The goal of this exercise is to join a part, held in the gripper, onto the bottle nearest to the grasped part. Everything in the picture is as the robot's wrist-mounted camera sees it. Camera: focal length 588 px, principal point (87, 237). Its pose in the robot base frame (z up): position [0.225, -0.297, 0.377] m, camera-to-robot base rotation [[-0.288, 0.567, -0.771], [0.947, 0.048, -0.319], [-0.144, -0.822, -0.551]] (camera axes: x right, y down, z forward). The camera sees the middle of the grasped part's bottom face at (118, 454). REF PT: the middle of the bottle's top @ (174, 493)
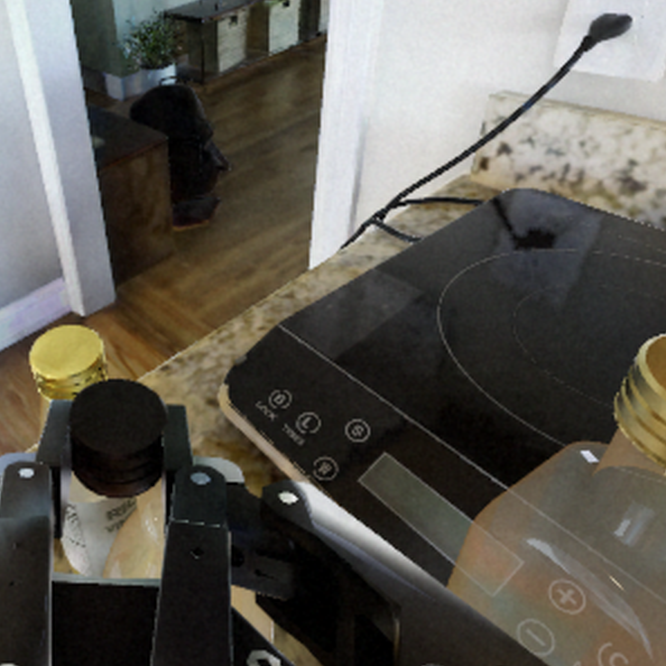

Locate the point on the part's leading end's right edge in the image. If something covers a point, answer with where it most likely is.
(166, 451)
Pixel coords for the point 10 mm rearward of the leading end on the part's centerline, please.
(117, 432)
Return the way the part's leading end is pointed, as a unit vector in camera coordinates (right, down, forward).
[0.04, 0.84, 0.53]
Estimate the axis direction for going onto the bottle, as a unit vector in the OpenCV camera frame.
[0.14, 0.82, 0.55]
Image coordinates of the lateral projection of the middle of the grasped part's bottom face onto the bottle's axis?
(169, 446)
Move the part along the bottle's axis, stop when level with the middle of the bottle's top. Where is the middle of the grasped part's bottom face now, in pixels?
(126, 501)
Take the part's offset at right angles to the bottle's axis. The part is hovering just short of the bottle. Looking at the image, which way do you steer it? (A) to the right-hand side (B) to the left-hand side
A
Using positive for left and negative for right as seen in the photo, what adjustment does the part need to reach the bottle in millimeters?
-15.7 mm
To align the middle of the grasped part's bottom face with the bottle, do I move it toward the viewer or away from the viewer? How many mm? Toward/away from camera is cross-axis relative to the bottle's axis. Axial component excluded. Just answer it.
0.5 mm away
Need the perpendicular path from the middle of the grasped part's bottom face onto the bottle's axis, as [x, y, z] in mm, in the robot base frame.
[-5.7, 14.6, 0.0]
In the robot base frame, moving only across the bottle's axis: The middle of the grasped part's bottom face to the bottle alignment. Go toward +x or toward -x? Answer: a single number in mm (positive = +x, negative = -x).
-5.7
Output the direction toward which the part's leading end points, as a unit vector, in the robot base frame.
[0.06, -0.09, -0.99]
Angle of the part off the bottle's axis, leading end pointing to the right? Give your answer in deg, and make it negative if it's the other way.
-6
